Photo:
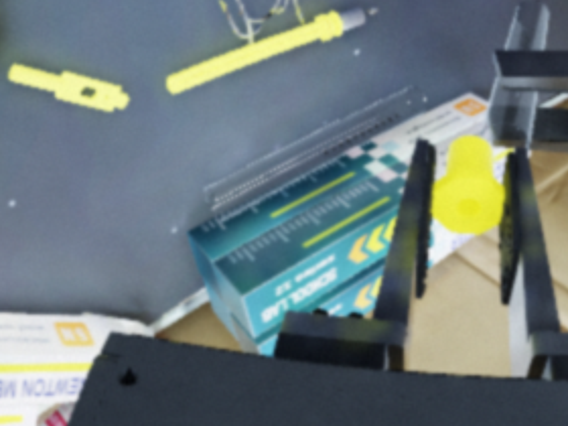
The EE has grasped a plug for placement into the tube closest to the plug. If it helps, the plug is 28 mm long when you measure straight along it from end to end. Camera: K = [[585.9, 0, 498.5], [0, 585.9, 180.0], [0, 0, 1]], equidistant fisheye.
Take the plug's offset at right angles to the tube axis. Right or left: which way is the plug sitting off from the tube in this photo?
left
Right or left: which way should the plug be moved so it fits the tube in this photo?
right
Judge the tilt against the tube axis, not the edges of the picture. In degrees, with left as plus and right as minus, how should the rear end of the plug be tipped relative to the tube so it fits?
+9°
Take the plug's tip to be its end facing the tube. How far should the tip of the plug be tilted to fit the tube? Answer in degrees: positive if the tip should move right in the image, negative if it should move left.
+9°
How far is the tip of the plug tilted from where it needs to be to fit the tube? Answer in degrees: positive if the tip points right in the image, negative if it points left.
-9°
